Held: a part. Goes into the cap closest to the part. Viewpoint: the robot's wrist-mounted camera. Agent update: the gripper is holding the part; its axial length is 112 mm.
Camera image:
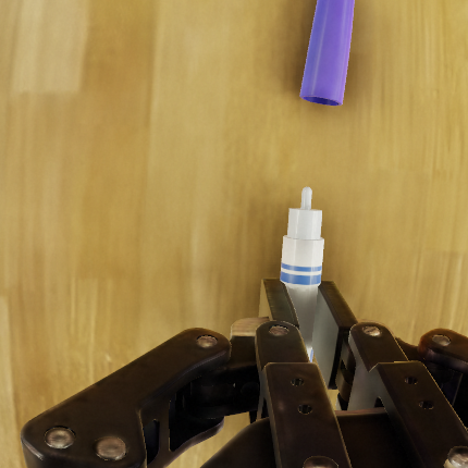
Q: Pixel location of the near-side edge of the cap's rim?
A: (321, 97)
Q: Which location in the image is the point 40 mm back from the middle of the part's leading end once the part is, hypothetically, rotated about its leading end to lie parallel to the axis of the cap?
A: (283, 299)
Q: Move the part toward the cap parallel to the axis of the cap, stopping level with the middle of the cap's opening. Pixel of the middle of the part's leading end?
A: (322, 99)
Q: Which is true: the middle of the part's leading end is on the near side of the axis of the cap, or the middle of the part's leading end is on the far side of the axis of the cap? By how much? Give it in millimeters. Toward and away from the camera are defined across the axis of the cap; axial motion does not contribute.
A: Unclear from this view: probably between 9 mm to the near side and 1 mm to the far side. A closer look or another angle would help.
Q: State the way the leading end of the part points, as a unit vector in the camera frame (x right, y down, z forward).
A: [0.05, -1.00, -0.08]
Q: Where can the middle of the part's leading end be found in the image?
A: (307, 186)
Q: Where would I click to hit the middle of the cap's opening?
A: (320, 100)
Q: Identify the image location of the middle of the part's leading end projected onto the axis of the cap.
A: (305, 186)
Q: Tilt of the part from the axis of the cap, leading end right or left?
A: Left
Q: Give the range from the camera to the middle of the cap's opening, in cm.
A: 17.0 cm
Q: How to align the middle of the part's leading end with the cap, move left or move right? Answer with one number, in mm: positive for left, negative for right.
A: 1
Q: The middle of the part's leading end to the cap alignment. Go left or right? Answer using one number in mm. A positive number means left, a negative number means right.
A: 1
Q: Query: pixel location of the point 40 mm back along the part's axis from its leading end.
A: (298, 302)
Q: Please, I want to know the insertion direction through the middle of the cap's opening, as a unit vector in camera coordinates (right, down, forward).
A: [0.18, -0.98, -0.11]
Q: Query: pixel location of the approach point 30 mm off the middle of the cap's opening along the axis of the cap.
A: (305, 185)
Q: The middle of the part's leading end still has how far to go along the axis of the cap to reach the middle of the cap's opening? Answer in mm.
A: 30 mm
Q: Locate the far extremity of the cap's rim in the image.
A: (320, 103)
